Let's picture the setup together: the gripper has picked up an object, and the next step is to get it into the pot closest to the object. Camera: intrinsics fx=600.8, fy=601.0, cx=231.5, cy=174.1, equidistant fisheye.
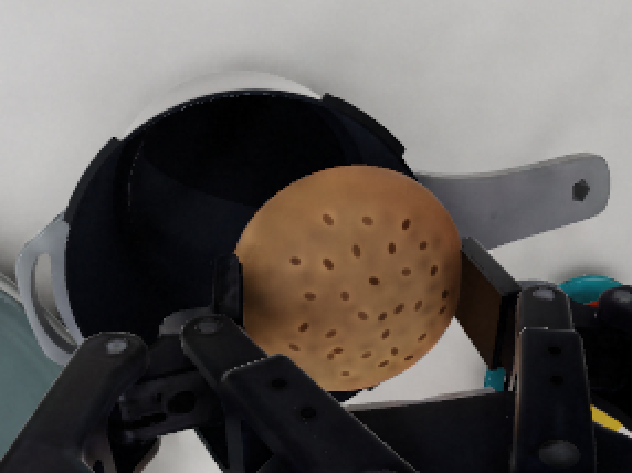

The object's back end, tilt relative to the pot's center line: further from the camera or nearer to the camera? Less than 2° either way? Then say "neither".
neither
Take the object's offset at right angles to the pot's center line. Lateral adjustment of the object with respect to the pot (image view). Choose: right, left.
Left
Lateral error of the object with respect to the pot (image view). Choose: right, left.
Right
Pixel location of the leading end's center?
[346, 278]
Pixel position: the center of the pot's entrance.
[253, 280]
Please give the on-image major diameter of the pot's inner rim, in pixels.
362 px
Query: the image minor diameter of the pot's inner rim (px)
326 px
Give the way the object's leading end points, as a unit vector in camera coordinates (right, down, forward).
[0.02, -0.30, 0.95]
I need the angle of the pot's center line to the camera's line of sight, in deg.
26°
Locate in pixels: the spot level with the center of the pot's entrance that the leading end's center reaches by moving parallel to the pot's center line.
[339, 264]
